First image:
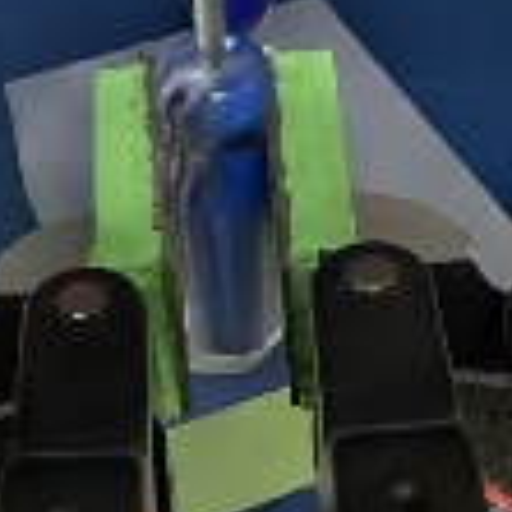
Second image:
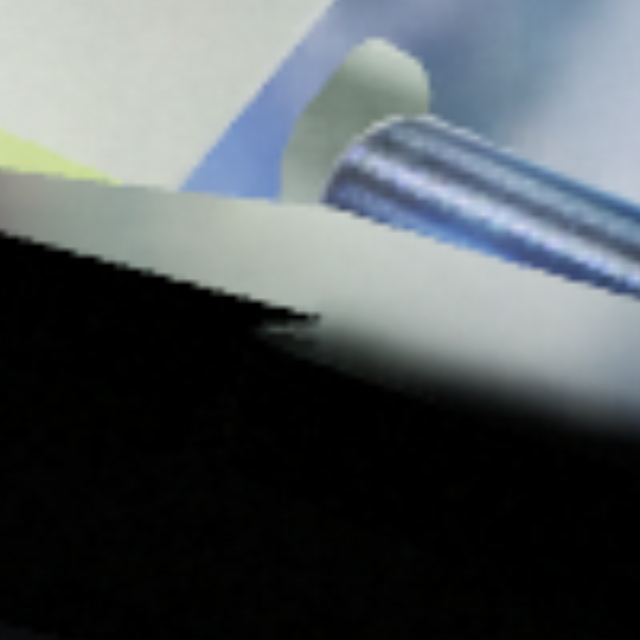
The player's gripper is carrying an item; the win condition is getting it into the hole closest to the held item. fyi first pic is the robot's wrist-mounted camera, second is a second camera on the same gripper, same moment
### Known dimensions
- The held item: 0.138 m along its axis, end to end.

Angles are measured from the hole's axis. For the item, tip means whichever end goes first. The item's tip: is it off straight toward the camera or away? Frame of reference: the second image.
Away, by 7°.

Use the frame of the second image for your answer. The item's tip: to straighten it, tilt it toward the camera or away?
Toward, by 7°.

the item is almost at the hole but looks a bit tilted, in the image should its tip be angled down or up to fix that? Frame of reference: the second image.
its tip should be angled down.

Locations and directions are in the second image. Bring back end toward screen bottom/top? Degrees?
Toward screen top, 5°
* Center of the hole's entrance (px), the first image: (219, 325)
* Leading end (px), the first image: (232, 323)
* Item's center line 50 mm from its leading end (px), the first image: (216, 115)
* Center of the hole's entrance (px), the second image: (357, 169)
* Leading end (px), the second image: (367, 202)
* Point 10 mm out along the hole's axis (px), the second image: (474, 210)
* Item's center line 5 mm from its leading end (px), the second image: (418, 227)
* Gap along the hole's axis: 1.4 mm
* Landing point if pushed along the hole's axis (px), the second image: (352, 197)
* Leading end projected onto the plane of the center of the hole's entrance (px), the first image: (232, 328)

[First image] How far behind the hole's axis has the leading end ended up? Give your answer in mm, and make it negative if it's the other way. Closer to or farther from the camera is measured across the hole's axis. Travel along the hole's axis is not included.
-0.8

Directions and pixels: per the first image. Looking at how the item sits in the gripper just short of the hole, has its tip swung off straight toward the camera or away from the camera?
Its tip has swung 8° away from the camera.

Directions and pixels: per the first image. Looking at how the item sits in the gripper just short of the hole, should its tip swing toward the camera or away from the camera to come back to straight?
Its tip should swing 8° toward the camera.
